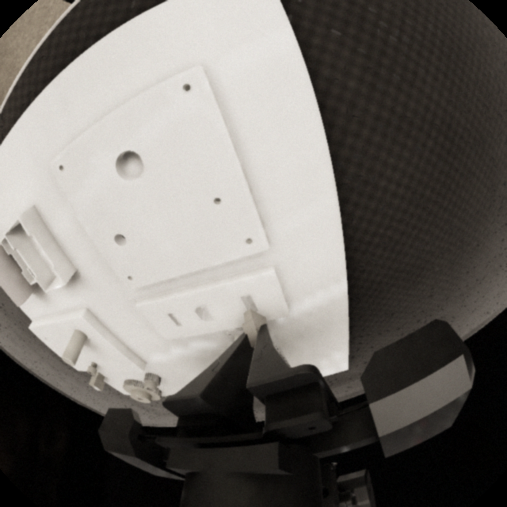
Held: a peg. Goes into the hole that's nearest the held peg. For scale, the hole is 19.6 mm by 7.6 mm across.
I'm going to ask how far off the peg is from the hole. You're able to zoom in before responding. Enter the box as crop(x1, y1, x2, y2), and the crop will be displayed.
crop(200, 270, 300, 370)
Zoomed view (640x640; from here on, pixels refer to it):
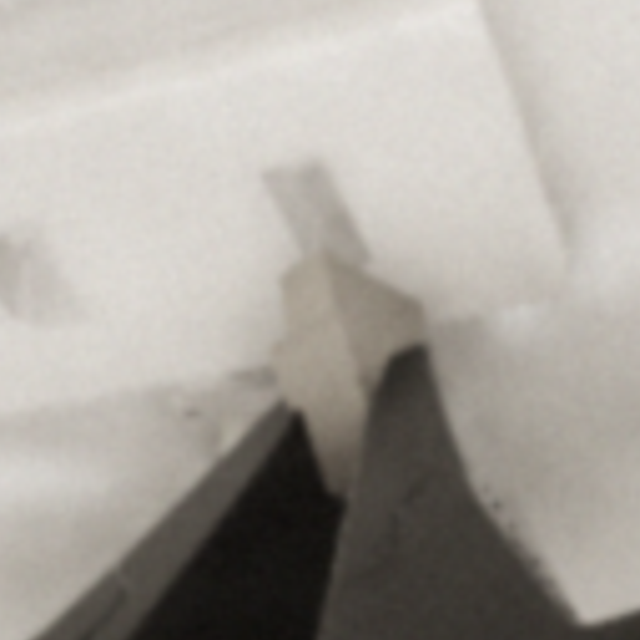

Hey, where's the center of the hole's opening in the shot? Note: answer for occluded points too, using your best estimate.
(318, 220)

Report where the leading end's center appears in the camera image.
(352, 289)

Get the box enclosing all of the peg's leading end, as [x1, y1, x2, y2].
[278, 247, 422, 327]

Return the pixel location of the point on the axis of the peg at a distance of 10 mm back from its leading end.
(364, 363)

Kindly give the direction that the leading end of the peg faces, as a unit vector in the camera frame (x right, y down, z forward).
[-0.13, -0.66, 0.74]

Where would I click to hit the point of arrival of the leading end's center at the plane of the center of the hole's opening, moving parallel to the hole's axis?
(351, 262)

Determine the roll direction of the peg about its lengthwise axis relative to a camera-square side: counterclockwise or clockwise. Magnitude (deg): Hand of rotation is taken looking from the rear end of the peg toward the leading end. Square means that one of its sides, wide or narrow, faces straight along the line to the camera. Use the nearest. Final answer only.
35° counterclockwise

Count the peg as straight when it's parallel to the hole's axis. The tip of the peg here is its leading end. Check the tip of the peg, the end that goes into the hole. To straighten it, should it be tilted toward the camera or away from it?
Away from it

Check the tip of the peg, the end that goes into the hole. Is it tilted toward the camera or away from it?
Toward the camera

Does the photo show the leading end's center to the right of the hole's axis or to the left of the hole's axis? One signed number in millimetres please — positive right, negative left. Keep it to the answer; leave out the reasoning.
3.7

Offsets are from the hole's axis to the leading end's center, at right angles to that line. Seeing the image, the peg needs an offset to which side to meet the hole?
The left

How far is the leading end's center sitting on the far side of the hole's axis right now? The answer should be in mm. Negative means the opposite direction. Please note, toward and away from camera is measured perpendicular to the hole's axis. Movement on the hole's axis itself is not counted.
7.5

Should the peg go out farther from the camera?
No

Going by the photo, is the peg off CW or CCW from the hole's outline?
It's off 22° CCW.

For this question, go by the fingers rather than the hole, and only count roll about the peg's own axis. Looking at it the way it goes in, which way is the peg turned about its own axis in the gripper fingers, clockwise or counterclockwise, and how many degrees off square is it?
12° counterclockwise

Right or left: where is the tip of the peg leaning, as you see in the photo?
left

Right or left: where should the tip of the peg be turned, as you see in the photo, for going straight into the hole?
right

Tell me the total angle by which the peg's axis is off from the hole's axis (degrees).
9
